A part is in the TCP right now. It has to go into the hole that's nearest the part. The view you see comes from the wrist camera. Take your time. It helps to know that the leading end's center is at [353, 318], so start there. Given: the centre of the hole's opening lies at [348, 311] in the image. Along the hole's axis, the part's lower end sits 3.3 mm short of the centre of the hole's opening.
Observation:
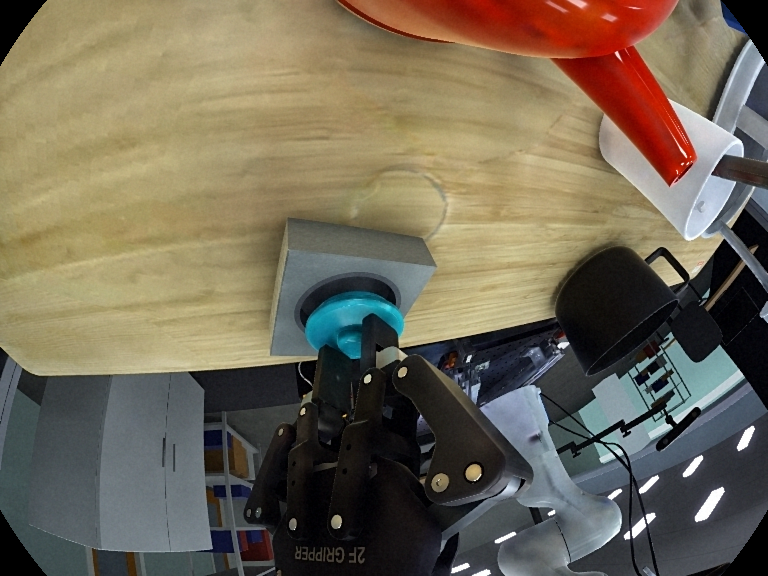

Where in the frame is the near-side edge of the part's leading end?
[347, 290]
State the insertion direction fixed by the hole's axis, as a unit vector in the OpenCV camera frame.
[-0.24, -0.73, 0.64]
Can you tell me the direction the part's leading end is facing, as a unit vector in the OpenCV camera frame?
[-0.16, -0.71, 0.69]
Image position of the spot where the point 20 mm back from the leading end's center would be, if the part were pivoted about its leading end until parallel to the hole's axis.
[360, 347]
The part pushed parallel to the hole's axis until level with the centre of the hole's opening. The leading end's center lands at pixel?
[352, 314]
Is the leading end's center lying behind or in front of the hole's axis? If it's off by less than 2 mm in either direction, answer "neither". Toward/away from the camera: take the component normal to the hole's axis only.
Behind
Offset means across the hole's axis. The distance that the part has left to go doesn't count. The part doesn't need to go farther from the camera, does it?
No, it doesn't.
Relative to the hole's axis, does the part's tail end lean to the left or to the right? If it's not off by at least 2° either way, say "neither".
Left
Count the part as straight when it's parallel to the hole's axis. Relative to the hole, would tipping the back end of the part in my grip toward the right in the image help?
Yes
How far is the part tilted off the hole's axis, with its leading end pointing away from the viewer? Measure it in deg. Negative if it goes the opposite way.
+3
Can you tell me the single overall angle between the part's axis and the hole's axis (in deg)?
6°
